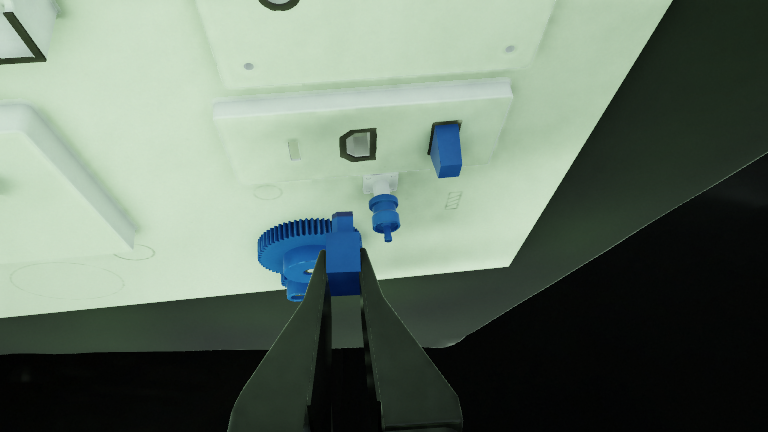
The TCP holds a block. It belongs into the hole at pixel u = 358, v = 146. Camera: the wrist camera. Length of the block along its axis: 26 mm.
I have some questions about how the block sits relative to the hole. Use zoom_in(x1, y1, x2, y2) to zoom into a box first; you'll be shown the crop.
zoom_in(170, 70, 440, 340)
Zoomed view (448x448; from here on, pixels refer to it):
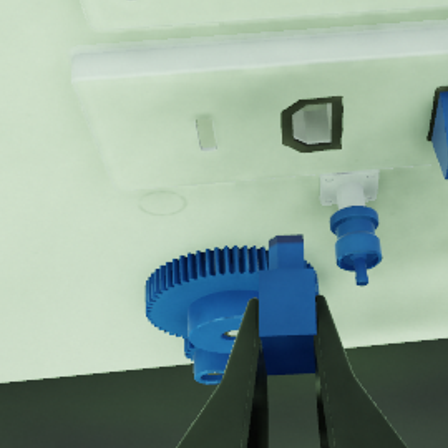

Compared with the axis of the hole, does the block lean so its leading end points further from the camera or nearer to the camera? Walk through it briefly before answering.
Leading end at (286, 253)
20 mm back along its center line: (288, 330)
If it were straight, that would be at (293, 332)
The difference has a component of 2.3 px nearer to the camera
At about 1.67 px/mm, that's 2.3 / 1.67 = 1.4 mm
Its back end leans asin(1.4 / 20) = 4° that way, so its leading end points further from the camera
Final answer: further

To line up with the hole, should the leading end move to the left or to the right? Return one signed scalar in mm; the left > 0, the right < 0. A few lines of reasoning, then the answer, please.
Leading end at (286, 253), hole at (312, 126)
Gap along the axis ≈ 36.1 mm
Pushed straight in, it lands at (274, 128)
Its miss has a component of 37.8 px to the left
Scale that way ≈ 3.91 px/mm
Offset = 37.8 / 3.91 = 9.7 mm
Final answer: -9.7

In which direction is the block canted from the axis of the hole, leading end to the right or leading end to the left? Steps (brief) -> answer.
Leading end at (286, 253)
20 mm back along its center line: (288, 330)
If it were straight, that would be at (293, 332)
The difference has a component of 4.9 px to the left
At about 4.43 px/mm, that's 4.9 / 4.43 = 1.1 mm
Its back end leans asin(1.1 / 20) = 3° that way, so its leading end points to the right
Final answer: right
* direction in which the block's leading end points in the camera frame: [-0.06, -0.85, 0.52]
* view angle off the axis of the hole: 55 degrees
